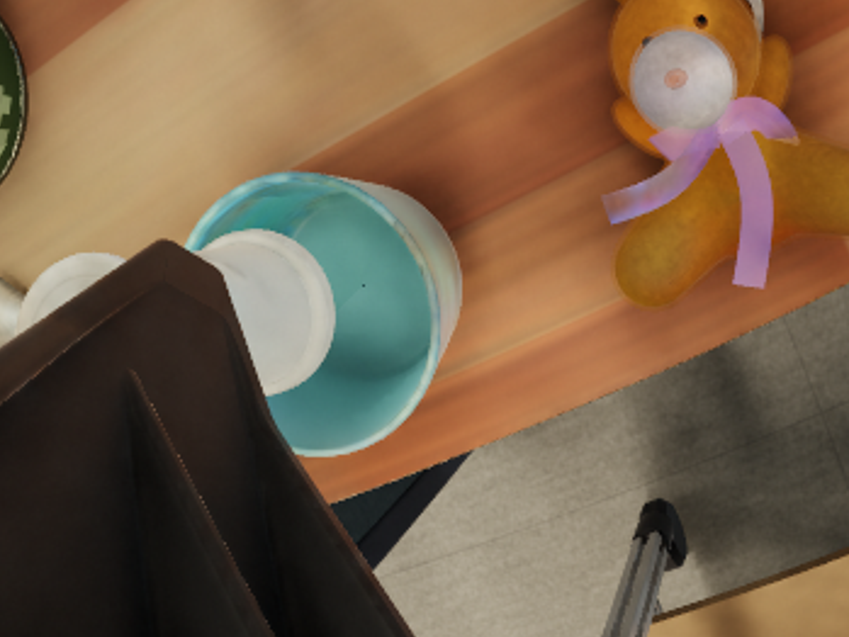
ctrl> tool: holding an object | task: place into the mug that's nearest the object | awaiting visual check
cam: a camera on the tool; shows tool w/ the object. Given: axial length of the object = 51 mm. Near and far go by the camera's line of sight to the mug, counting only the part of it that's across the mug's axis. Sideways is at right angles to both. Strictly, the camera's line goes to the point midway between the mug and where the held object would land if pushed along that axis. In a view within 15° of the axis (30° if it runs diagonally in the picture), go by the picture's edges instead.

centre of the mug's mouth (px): (298, 318)
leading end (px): (261, 311)
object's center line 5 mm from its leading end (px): (248, 315)
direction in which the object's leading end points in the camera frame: [0.54, -0.13, 0.83]
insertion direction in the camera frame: [0.52, -0.20, 0.83]
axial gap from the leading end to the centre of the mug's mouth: 22.8 mm
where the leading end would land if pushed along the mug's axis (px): (311, 287)

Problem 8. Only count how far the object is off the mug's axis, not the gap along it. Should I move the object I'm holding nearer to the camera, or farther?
I should move it farther.

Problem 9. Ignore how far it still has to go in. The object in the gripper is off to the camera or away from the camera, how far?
To the camera, 5.6 mm.
